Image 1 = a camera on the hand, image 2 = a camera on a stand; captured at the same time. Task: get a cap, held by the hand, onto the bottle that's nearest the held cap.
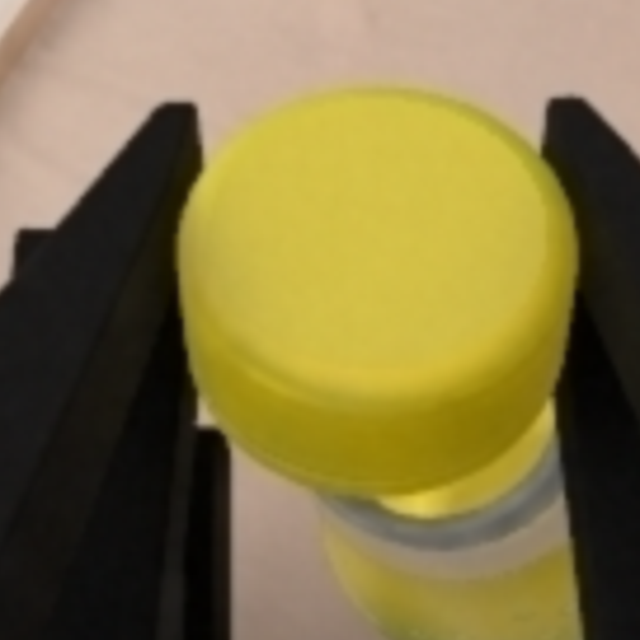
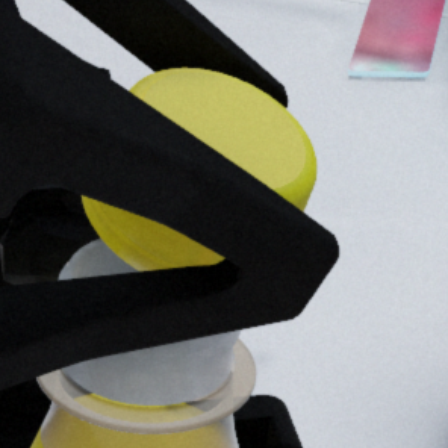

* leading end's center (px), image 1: (375, 336)
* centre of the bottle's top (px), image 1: (430, 399)
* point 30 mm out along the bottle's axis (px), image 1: (352, 321)
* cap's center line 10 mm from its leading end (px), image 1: (377, 278)
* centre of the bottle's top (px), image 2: (151, 274)
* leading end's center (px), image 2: (181, 221)
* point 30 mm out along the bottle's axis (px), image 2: (163, 92)
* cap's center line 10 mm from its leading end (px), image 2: (205, 171)
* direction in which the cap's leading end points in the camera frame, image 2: [-0.36, 0.73, 0.58]
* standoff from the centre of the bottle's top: 7 mm
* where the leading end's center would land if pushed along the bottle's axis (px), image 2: (178, 260)
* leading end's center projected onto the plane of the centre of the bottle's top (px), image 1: (391, 351)

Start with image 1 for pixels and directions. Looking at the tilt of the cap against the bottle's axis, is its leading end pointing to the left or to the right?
left

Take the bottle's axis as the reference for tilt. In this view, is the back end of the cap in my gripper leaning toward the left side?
No

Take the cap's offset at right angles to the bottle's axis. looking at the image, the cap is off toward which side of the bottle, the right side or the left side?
the left side

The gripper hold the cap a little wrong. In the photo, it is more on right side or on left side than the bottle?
Left side

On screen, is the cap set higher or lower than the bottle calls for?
higher

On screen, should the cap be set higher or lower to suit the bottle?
lower

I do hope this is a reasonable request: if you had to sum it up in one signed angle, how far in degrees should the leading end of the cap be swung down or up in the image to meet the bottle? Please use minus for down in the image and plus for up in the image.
+14°

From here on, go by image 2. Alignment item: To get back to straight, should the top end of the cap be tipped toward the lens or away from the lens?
The top end should be tipped 9° away from the lens.

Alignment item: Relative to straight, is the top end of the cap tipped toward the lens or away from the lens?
The top end is tipped 9° toward the lens.

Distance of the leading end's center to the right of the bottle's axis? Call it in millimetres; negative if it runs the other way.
4

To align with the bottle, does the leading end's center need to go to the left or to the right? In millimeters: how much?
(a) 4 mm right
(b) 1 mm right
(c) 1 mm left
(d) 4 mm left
d

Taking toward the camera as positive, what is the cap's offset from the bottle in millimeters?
-4 mm
